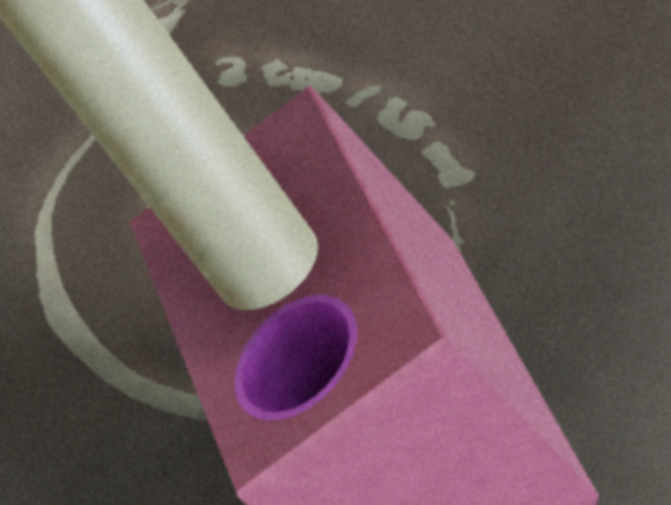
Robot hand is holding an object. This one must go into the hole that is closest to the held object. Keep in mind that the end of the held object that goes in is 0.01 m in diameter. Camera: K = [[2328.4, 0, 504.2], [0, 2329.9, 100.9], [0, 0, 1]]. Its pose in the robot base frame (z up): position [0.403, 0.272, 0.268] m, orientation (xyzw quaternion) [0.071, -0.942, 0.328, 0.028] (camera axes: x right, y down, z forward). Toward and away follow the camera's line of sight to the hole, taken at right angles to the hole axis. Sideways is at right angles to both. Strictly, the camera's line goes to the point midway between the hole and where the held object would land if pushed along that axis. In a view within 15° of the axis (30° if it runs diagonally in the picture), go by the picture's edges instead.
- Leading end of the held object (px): [268, 265]
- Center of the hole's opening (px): [295, 356]
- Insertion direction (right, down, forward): [0.49, 0.59, 0.64]
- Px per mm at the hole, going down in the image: 10.9
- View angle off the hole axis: 49 deg
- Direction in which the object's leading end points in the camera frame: [0.42, 0.68, 0.61]
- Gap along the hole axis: 10.7 mm
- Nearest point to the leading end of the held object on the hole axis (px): [229, 294]
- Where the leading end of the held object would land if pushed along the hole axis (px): [332, 329]

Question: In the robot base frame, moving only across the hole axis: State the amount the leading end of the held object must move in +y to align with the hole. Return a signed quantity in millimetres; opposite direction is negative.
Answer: +2.2

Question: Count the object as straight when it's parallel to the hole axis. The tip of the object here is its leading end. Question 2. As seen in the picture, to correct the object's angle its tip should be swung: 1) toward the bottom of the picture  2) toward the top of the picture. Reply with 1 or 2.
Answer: 2

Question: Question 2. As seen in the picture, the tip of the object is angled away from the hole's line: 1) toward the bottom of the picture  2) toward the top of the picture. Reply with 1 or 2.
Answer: 1

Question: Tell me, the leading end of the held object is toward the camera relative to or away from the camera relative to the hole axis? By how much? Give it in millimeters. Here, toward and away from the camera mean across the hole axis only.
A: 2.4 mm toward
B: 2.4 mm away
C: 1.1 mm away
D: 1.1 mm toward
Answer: D

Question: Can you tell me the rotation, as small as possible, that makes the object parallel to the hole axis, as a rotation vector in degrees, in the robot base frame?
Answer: [-5, 4, 3]

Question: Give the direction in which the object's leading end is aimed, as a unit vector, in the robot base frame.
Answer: [-0.52, 0.10, -0.85]

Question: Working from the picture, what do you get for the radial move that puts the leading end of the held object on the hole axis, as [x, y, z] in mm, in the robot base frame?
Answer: [3.1, 2.2, -2.2]
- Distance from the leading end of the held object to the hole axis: 4.3 mm
